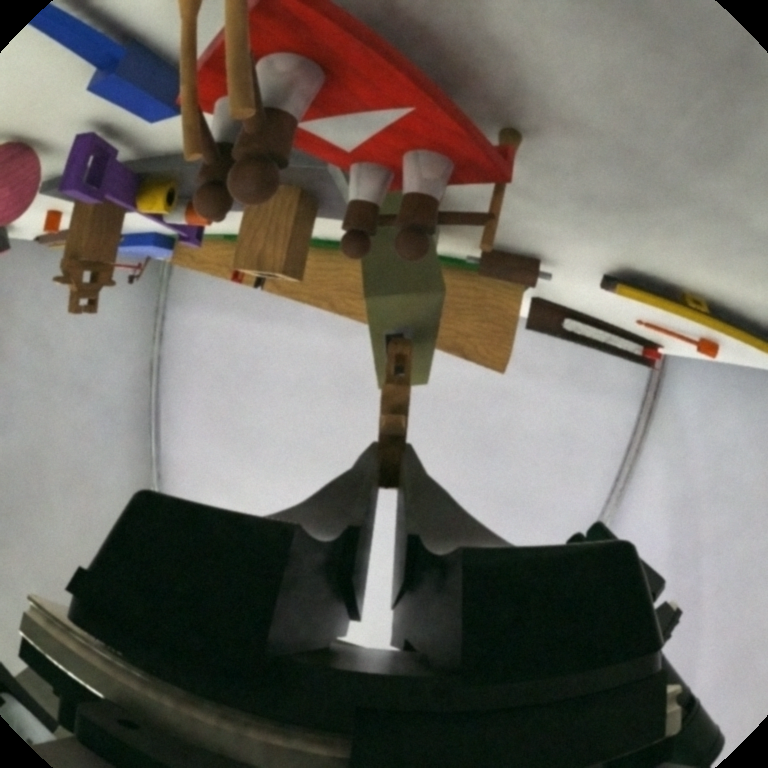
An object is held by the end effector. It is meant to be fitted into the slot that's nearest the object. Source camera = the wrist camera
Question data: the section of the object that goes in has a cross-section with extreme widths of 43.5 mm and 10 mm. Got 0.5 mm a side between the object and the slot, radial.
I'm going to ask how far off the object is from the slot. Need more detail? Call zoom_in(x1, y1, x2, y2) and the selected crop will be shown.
zoom_in(260, 180, 570, 490)
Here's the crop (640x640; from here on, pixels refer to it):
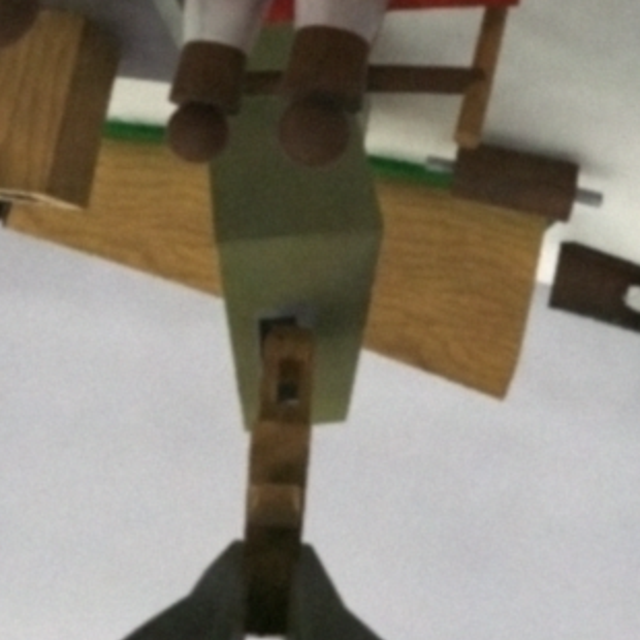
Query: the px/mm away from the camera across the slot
1.9
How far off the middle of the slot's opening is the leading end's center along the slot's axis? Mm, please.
2.2 mm
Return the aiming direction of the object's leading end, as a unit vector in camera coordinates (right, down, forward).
[0.09, -0.94, 0.32]
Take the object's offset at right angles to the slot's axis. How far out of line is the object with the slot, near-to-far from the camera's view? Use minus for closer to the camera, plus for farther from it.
-16.8 mm
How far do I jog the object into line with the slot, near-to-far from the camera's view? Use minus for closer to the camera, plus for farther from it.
+16.8 mm
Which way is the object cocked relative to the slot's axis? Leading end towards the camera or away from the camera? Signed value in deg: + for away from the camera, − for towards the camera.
-1
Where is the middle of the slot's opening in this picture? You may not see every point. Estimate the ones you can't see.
(285, 364)
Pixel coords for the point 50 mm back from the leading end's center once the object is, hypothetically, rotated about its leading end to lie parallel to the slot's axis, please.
(322, 579)
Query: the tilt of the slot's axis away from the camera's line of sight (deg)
64°
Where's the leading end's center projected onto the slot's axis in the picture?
(286, 372)
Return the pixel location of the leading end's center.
(291, 337)
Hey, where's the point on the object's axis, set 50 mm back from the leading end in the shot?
(270, 581)
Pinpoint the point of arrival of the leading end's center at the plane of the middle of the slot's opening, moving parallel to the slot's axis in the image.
(290, 328)
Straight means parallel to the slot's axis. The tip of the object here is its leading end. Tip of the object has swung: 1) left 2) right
2
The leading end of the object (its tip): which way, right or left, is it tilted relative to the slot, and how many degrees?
Right, 11°
